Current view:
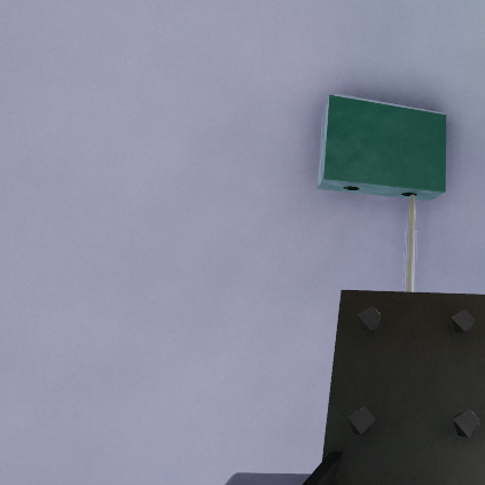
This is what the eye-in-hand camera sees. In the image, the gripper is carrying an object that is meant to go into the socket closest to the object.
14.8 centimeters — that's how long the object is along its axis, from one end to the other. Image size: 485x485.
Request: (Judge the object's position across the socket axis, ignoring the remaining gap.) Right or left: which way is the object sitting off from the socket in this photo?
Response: right
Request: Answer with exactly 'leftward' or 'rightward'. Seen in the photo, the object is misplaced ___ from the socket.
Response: rightward
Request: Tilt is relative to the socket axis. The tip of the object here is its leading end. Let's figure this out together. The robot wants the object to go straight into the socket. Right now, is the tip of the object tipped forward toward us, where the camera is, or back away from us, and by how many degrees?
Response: Back away from us, 12.6 degrees.
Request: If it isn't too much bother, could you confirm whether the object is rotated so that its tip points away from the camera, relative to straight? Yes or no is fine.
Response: Yes
